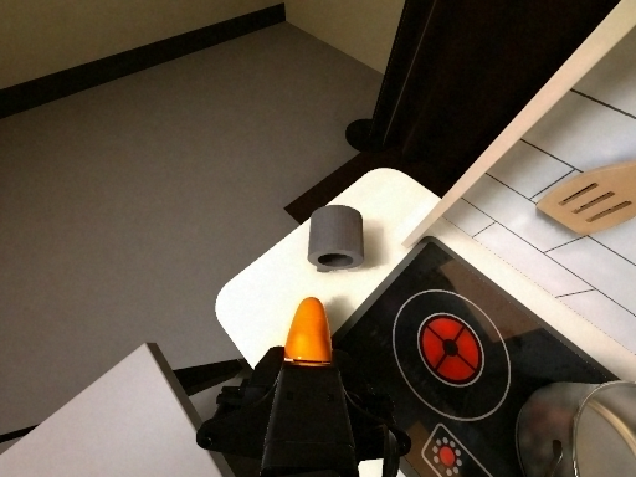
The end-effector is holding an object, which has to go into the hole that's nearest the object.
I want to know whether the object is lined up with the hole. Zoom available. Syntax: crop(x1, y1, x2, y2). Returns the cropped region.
crop(190, 200, 390, 400)
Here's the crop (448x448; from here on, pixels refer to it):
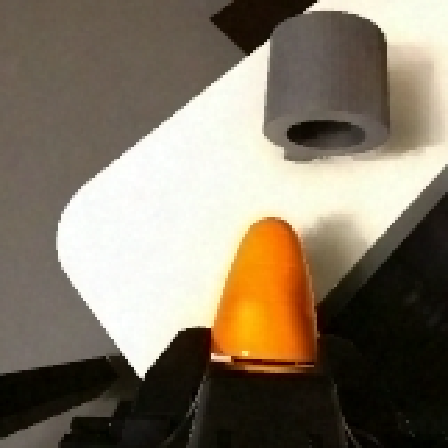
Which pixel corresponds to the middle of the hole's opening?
[325, 135]
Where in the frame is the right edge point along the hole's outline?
[366, 137]
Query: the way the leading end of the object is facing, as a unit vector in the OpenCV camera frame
[0.06, -0.89, 0.45]
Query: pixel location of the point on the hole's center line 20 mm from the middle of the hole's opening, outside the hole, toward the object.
[324, 184]
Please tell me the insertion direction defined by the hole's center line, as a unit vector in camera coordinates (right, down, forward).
[0.05, -0.89, 0.45]
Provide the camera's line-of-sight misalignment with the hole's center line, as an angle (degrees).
69
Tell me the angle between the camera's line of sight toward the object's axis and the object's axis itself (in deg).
79
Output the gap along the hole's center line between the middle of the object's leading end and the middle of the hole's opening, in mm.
33.7
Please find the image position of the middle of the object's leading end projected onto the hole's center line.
[324, 220]
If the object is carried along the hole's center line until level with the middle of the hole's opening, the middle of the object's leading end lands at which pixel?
[278, 134]
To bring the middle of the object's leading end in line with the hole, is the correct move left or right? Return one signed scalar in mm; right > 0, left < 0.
+19.3
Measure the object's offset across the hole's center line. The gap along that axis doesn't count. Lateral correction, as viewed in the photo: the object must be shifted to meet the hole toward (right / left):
Right
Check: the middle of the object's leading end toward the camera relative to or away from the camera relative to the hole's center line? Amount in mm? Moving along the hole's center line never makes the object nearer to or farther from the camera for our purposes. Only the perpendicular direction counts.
Can't tell exactly from this view: probably between 8.0 mm toward and 5.0 mm away. A closer look or another angle would help.
